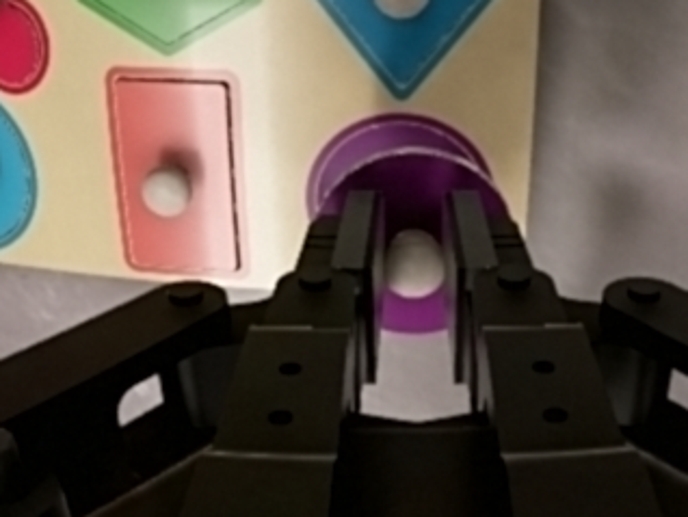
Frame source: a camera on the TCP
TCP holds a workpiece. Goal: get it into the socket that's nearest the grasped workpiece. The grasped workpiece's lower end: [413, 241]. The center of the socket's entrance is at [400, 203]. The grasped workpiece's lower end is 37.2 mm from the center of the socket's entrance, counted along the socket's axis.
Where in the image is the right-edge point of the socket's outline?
[484, 206]

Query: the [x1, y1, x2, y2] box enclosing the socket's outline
[318, 125, 484, 275]

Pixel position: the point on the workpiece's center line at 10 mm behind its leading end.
[413, 263]

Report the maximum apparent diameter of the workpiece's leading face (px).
201

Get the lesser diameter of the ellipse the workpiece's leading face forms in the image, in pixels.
179

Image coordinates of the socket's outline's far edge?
[397, 275]

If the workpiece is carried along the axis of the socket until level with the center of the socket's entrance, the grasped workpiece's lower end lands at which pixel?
[415, 174]

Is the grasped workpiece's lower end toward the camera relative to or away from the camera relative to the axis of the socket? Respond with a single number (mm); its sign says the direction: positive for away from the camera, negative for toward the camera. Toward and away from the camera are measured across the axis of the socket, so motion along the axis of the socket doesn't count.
-8.1
